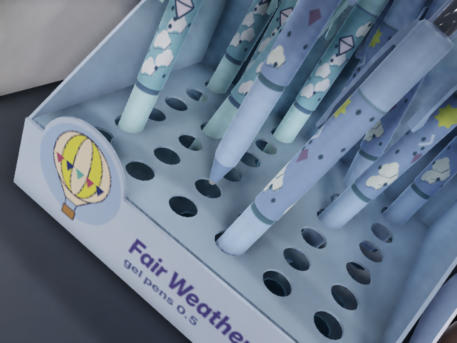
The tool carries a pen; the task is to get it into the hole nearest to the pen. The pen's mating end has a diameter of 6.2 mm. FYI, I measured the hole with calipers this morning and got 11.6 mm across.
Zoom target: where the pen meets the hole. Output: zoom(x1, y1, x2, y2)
zoom(160, 120, 270, 230)
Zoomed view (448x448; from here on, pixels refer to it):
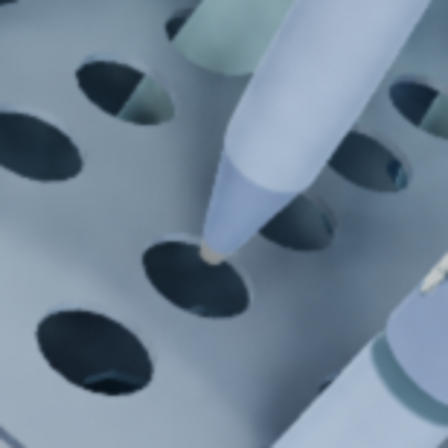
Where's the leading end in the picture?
(210, 256)
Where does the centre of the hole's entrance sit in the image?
(198, 275)
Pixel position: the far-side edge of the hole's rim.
(214, 243)
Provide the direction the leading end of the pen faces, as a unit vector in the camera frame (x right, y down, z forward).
[-0.42, 0.69, 0.59]
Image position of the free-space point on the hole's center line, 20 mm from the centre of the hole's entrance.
(273, 122)
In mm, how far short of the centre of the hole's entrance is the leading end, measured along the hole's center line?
3.1 mm
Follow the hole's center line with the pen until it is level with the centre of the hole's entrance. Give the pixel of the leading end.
(199, 278)
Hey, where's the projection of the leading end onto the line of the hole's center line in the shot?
(209, 253)
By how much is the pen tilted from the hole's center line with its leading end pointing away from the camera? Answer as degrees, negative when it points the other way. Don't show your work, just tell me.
1
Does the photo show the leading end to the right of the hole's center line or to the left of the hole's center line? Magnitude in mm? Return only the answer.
Right, 0.2 mm
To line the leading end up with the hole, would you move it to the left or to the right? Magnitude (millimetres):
Left, 0.2 mm
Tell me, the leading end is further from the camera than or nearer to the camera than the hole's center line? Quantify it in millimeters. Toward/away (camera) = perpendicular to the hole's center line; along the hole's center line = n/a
Nearer, 0.4 mm
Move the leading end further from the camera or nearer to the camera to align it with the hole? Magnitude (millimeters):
Further, 0.4 mm
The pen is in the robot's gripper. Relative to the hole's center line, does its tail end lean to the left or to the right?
Right
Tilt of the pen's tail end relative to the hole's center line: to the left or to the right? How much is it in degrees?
Right, 4 degrees
